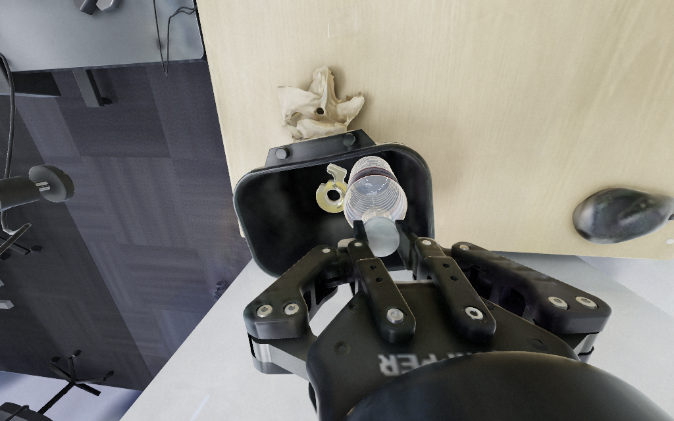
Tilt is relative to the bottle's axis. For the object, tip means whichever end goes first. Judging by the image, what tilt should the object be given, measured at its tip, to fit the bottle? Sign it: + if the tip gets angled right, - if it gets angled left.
7°

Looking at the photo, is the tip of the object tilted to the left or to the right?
To the left.

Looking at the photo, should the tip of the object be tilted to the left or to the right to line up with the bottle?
To the right.
